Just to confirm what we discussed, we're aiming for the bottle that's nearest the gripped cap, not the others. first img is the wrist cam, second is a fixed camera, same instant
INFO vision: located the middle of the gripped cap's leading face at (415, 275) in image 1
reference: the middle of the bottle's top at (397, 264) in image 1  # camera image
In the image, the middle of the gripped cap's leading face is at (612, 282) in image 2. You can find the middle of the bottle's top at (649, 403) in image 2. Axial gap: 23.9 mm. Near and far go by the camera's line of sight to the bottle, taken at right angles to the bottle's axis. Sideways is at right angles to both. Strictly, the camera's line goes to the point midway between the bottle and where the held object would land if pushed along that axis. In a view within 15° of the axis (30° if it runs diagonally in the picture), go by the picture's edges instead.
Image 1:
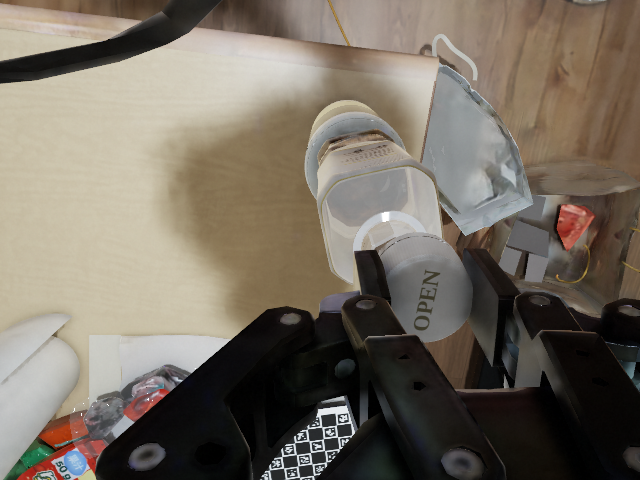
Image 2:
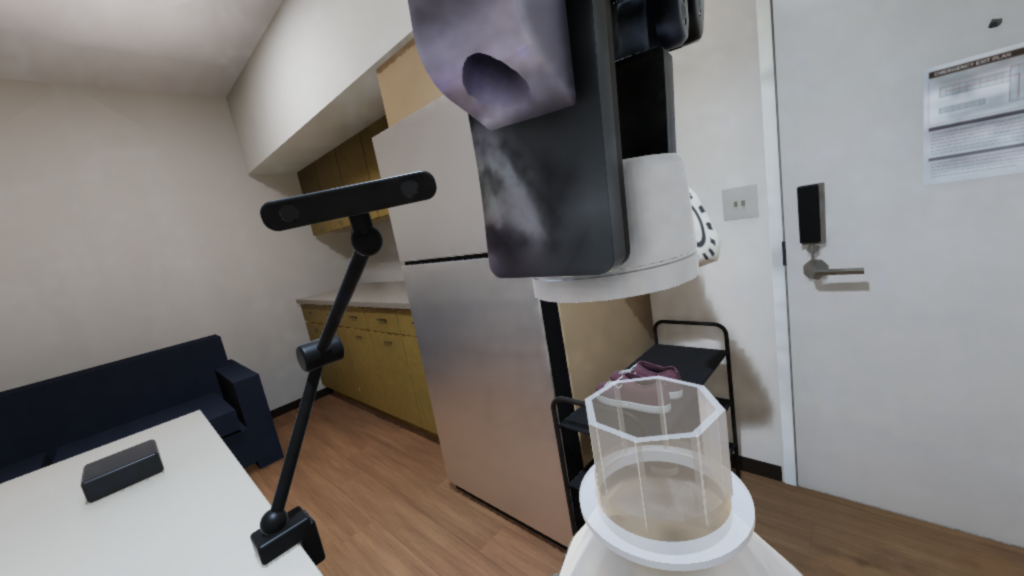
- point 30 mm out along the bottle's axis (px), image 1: (410, 295)
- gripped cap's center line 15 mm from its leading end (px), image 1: (423, 292)
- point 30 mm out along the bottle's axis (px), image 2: (629, 251)
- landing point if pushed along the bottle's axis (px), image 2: (627, 394)
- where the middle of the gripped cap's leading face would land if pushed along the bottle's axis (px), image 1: (404, 252)

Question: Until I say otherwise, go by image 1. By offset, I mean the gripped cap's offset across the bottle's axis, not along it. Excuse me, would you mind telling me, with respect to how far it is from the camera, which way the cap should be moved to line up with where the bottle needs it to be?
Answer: Farther from the camera

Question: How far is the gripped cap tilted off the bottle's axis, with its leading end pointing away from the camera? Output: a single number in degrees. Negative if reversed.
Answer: 1

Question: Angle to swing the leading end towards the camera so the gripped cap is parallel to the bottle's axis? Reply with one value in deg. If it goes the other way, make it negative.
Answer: 1
